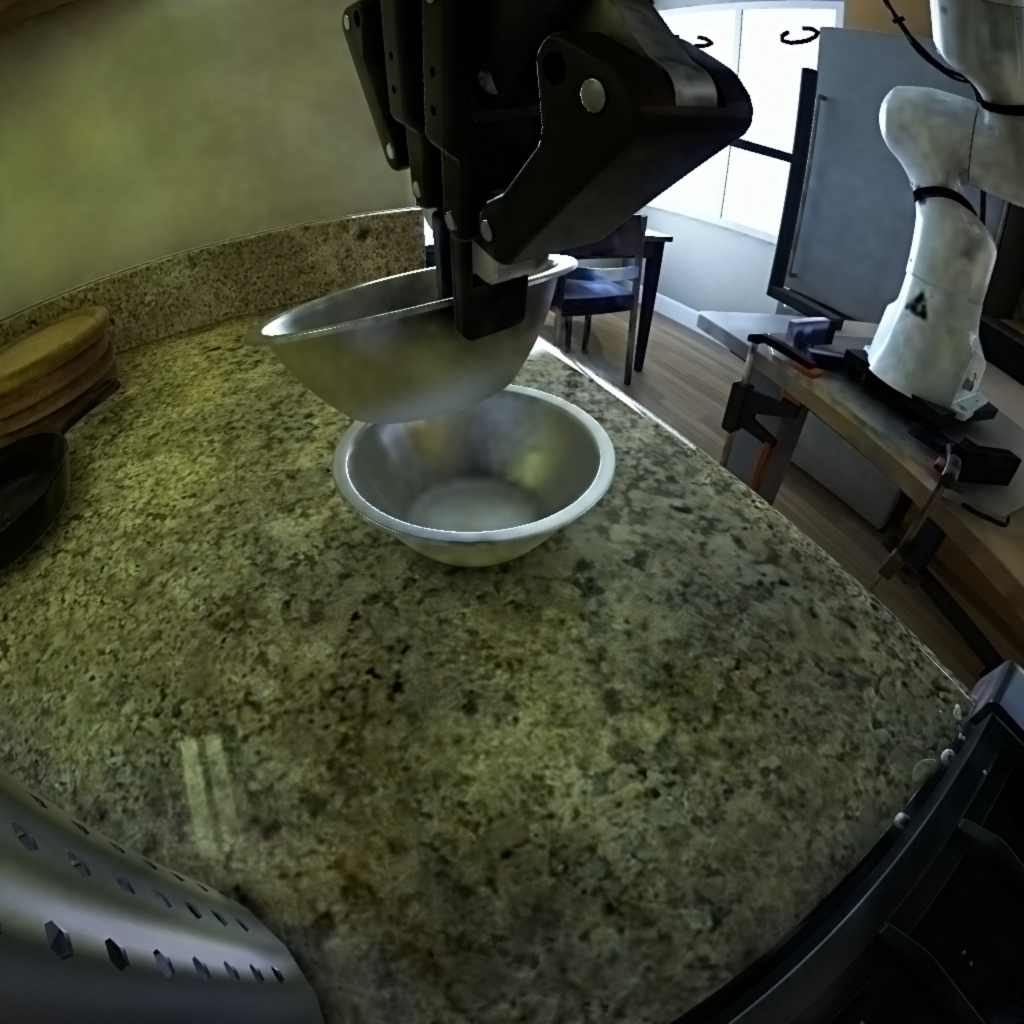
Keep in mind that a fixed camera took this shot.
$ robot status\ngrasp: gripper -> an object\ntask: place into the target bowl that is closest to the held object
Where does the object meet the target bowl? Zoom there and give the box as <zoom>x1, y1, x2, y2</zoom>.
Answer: <zoom>80, 230, 710, 860</zoom>
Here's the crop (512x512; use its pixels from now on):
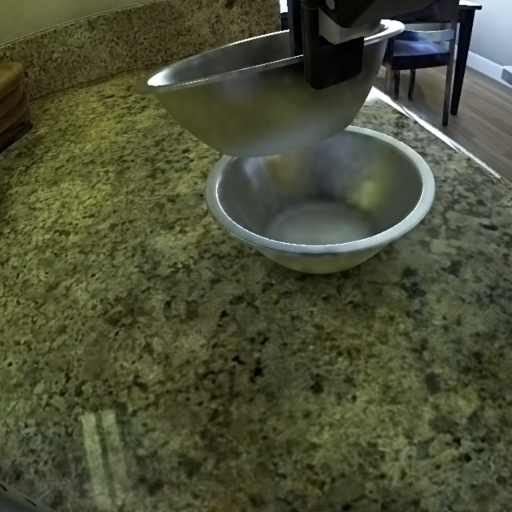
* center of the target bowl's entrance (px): (319, 174)
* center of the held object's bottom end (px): (285, 130)
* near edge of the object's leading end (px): (281, 156)
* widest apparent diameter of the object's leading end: 137 px
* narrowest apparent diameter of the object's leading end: 42 px
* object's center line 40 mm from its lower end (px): (269, 60)
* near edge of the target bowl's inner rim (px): (326, 244)
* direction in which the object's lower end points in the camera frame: [0.15, 0.83, 0.54]
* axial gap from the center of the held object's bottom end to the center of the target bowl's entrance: 34.3 mm
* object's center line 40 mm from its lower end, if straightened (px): (281, 61)
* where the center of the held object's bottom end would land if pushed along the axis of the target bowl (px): (288, 182)
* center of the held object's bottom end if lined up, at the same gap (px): (318, 123)
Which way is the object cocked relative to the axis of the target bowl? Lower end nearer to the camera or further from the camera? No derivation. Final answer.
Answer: nearer
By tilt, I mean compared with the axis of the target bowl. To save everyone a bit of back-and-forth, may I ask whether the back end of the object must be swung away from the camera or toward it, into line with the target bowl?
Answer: Toward
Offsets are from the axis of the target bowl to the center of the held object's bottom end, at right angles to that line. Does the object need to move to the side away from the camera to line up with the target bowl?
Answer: Yes
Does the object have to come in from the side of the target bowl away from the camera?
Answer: No
